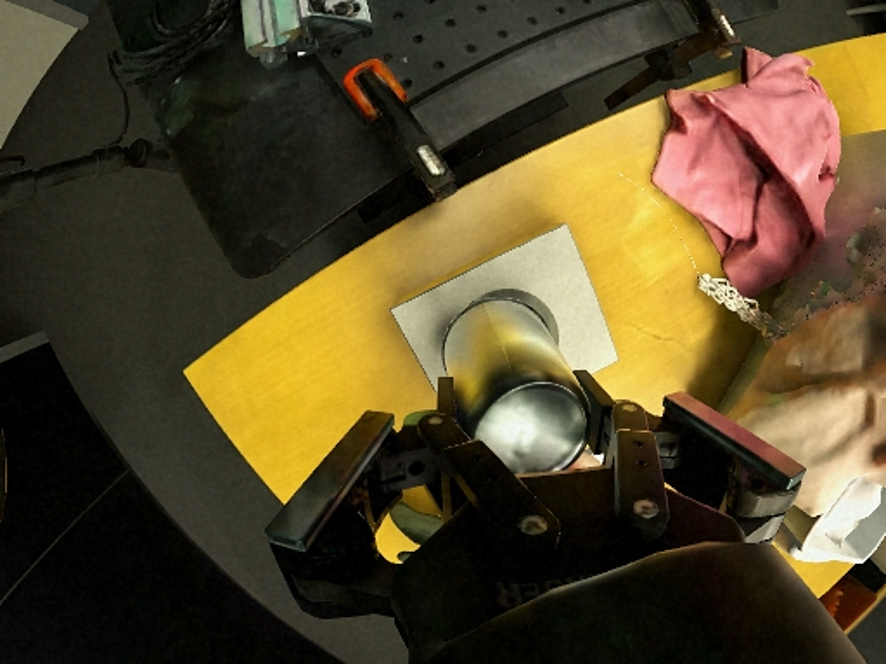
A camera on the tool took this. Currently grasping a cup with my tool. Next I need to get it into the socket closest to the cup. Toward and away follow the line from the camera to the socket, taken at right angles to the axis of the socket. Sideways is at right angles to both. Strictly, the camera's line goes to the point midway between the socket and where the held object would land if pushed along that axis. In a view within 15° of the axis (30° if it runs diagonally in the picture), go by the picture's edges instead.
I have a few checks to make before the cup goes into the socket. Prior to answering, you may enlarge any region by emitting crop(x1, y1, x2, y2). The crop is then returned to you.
crop(380, 180, 650, 450)
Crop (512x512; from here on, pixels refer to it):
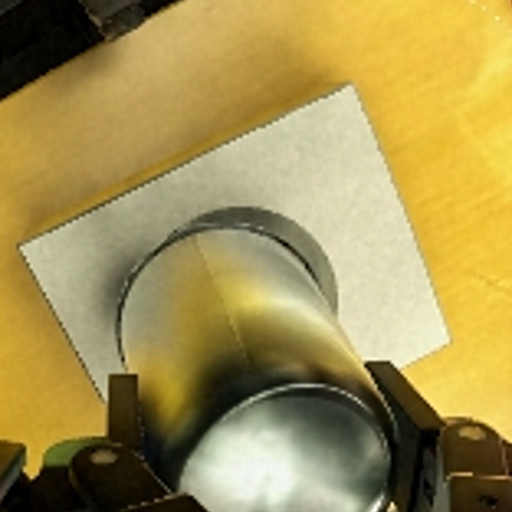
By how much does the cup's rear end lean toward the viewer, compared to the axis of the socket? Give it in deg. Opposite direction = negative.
-1
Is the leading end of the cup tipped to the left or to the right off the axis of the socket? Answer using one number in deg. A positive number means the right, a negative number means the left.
+1
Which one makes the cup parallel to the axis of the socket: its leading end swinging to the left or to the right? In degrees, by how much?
1° left
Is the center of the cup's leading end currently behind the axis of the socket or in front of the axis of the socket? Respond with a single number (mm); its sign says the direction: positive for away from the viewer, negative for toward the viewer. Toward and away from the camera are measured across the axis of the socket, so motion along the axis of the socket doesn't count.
-6.0
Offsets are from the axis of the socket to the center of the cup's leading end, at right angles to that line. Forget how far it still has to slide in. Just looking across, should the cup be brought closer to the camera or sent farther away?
farther away
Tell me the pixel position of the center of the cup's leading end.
x=222, y=326
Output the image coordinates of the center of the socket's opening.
x=238, y=309
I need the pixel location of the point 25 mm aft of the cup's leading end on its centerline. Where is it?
x=234, y=357
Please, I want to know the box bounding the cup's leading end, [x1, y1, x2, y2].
[116, 222, 324, 420]
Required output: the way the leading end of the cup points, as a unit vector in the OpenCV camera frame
[0.00, -0.29, 0.96]
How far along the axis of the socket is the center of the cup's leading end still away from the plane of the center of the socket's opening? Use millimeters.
Unclear from this far: about 15 to 41 mm. A closer look would settle it.
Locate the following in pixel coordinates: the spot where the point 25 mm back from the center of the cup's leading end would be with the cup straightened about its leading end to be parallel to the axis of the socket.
x=235, y=355
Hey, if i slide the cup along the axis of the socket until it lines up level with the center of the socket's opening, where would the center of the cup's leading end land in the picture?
x=212, y=304
